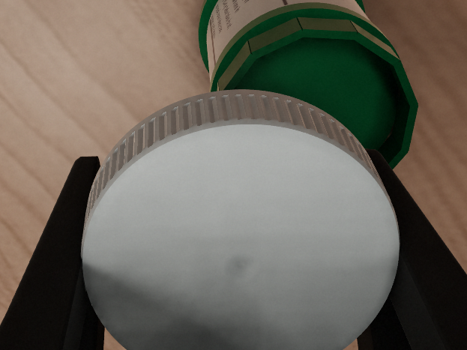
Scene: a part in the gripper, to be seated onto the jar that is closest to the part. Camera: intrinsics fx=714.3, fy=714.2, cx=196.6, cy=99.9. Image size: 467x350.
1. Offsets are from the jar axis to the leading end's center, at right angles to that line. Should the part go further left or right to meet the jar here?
right
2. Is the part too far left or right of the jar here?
left
